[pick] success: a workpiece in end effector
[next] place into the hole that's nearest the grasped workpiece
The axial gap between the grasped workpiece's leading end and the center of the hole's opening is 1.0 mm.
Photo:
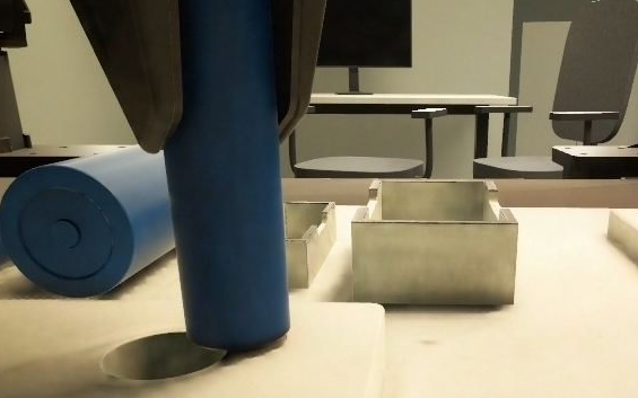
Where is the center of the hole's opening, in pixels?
[166, 353]
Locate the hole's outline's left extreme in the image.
[101, 361]
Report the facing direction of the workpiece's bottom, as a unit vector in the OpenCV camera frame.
[-0.01, 0.93, 0.36]
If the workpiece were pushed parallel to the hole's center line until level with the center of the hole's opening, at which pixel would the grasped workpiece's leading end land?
[240, 337]
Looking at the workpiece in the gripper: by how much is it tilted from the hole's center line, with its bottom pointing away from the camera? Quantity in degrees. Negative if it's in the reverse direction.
1
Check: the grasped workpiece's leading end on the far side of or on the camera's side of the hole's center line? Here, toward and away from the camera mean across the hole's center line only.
Far side
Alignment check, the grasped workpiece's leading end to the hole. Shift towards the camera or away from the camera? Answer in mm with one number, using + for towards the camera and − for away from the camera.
2.7
